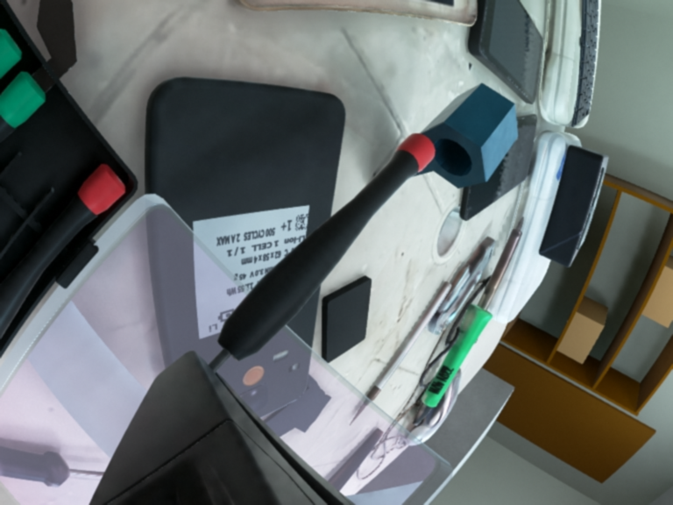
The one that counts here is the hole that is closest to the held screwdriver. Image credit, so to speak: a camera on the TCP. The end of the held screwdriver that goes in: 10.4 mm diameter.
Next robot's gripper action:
Swing the held screwdriver's rear end 12° further from the camera, pivoting on its leading end. Shift the held screwdriver 10 mm to the right and 5 mm further from the camera. Then guide it straight in.
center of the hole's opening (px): (451, 157)
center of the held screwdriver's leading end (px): (421, 146)
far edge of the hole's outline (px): (441, 167)
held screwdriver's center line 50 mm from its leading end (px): (324, 248)
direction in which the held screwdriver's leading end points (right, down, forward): [0.59, -0.65, 0.47]
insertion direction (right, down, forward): [0.65, -0.70, 0.28]
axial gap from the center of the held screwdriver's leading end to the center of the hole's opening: 9 mm
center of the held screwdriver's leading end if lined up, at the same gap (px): (438, 173)
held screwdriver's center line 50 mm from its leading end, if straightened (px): (314, 258)
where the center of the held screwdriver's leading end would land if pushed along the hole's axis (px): (436, 131)
